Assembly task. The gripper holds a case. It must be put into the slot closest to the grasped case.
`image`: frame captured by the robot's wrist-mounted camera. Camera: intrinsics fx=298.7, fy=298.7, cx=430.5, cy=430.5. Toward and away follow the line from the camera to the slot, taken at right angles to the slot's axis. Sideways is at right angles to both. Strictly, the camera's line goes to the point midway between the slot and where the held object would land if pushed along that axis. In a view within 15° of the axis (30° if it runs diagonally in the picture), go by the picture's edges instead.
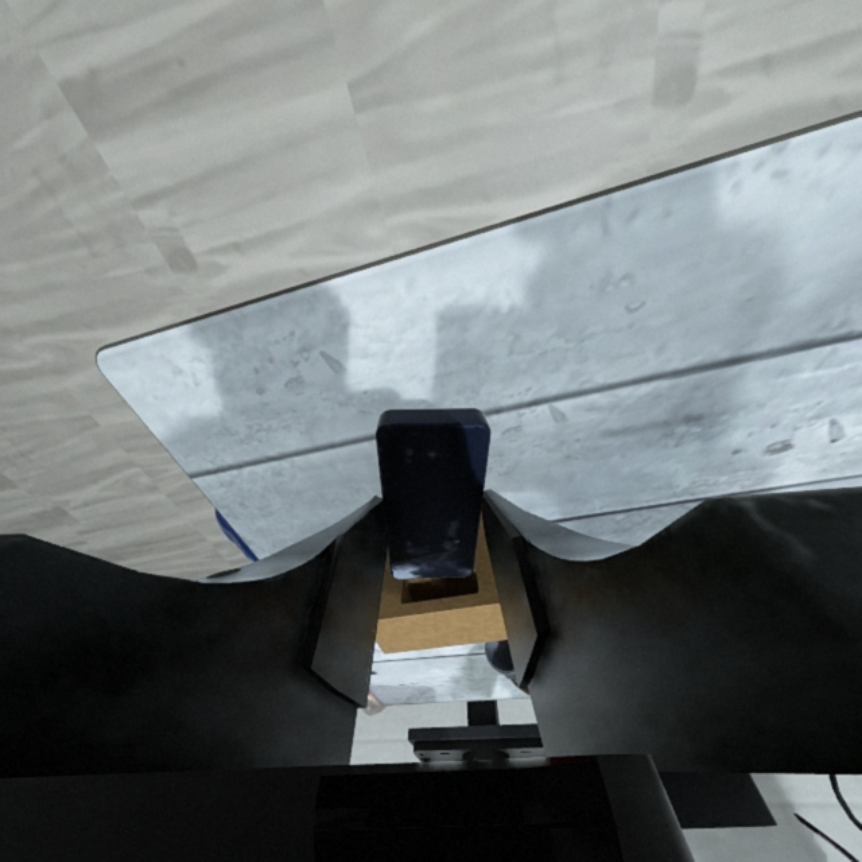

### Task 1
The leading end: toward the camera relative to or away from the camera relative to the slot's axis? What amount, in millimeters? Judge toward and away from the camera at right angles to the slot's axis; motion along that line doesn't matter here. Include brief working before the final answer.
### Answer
Leading end at (431, 567), slot at (438, 585)
Gap along the axis ≈ 15.5 mm
Pushed straight in, it lands at (439, 585)
Its miss has a component of 0.2 px away from the camera
Scale that way ≈ 1.71 px/mm
Offset = 0.2 / 1.71 = 0.1 mm
Answer: 0.1 mm away
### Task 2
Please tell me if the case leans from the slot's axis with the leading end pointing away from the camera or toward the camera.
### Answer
Away
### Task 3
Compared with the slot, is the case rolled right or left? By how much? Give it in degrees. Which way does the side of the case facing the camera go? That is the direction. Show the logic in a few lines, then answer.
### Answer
Across its leading end, its midline runs from (394, 568) to (468, 566)
Matched to the slot, that would run from (394, 566) to (469, 568)
So it's rolled about 3° right
Answer: 3 deg right
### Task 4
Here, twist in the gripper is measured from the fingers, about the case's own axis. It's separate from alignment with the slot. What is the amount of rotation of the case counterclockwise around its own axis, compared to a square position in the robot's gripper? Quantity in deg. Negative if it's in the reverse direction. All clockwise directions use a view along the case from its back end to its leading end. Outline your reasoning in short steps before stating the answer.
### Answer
Across its leading end, its midline runs from (394, 568) to (468, 566)
Square in the fingers, that would run from (394, 567) to (468, 567)
So it's rolled about 2° counterclockwise
Answer: 2
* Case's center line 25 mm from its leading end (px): (432, 533)
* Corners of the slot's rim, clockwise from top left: (402, 579), (475, 568), (479, 593), (400, 604)
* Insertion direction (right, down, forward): [0.26, 0.84, 0.48]
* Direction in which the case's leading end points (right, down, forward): [0.00, 0.86, 0.51]
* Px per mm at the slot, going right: 1.9
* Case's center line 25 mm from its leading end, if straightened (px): (417, 534)
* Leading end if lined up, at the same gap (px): (431, 567)
